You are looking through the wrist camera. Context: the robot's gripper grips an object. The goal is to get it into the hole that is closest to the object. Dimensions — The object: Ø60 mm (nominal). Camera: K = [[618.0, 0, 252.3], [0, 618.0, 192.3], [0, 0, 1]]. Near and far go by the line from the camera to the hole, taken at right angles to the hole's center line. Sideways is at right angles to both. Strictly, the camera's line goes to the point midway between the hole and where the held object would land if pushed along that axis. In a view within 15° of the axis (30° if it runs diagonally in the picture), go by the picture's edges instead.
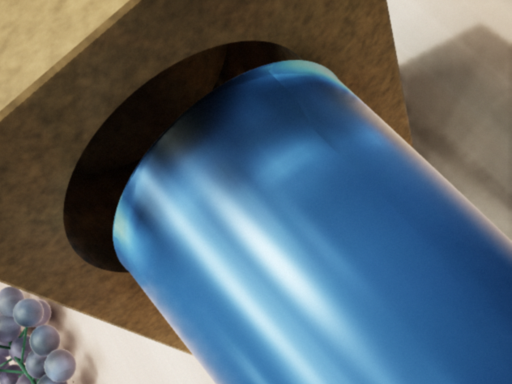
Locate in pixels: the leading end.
(236, 177)

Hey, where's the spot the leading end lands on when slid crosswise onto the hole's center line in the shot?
(211, 180)

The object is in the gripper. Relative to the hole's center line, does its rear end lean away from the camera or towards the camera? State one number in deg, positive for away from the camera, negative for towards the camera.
1

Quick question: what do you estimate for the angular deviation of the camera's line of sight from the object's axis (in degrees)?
60°

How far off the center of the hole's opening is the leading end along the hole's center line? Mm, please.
3.8 mm

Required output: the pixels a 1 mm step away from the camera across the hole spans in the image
2.7

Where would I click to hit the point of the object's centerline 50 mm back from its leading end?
(400, 358)

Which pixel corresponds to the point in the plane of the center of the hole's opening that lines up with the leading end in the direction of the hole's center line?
(226, 166)

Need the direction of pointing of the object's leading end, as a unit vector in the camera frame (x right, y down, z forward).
[-0.60, -0.65, 0.47]

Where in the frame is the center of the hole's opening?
(202, 169)

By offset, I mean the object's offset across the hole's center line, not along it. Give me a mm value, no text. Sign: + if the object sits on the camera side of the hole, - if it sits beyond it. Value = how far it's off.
-5.5

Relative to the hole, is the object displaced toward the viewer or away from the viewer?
Away from the viewer

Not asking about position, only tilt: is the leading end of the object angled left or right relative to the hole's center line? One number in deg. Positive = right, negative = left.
-1
